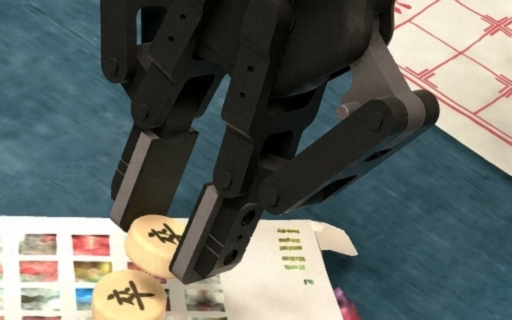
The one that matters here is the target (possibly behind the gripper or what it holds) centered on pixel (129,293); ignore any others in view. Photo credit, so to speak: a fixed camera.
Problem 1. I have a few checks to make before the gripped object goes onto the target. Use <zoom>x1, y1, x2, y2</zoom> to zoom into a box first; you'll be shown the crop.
<zoom>30, 130, 220, 320</zoom>
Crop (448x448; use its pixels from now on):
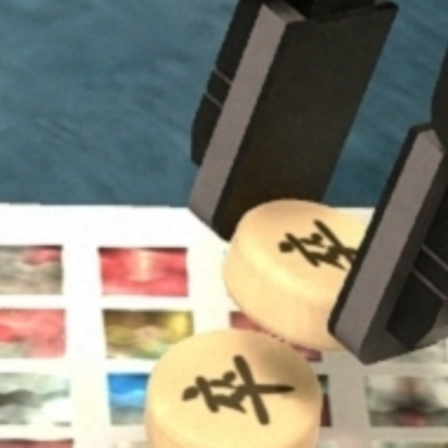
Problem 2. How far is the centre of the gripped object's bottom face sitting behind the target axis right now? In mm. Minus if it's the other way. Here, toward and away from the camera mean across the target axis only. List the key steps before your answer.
Bottom at (302, 303), target at (235, 386)
Gap along the axis ≈ 15.3 mm
Pushed straight on, it lands at (294, 376)
Its miss has a component of 16.3 px away from the viewer
Scale that way ≈ 5.02 px/mm
Offset = 16.3 / 5.02 = 3.2 mm
Final answer: 3.2
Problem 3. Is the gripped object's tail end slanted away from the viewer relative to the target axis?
Yes
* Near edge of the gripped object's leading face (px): (303, 352)
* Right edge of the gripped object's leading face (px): (385, 330)
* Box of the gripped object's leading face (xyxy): [219, 249, 385, 358]
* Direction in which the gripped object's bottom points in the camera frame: [-0.36, 0.82, 0.44]
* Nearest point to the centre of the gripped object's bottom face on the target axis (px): (243, 313)
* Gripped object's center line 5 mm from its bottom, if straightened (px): (305, 278)
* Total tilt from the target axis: 20°
